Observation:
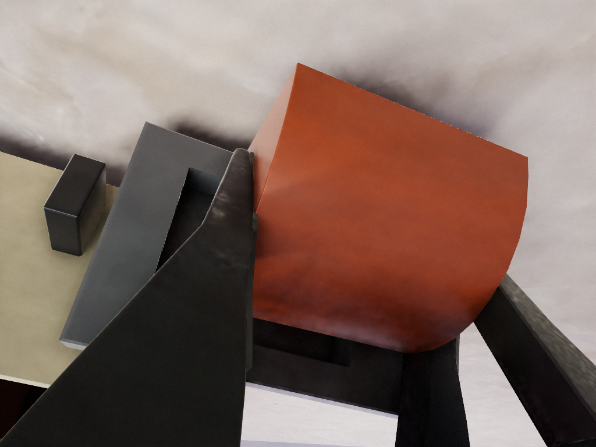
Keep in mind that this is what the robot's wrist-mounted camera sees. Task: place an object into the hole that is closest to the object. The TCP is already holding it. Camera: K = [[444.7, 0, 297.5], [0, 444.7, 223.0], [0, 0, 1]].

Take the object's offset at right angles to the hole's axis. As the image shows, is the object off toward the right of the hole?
Yes
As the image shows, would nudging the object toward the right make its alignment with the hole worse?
Yes
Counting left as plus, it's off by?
-13 mm
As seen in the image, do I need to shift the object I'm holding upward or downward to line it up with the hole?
downward
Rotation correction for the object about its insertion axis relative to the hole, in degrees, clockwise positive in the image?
+2
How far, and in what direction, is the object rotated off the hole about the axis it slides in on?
2 degrees counterclockwise
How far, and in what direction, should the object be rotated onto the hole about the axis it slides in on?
2 degrees clockwise
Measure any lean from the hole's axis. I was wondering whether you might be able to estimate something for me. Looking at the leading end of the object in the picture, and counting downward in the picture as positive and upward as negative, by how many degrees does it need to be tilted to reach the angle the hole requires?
+2°
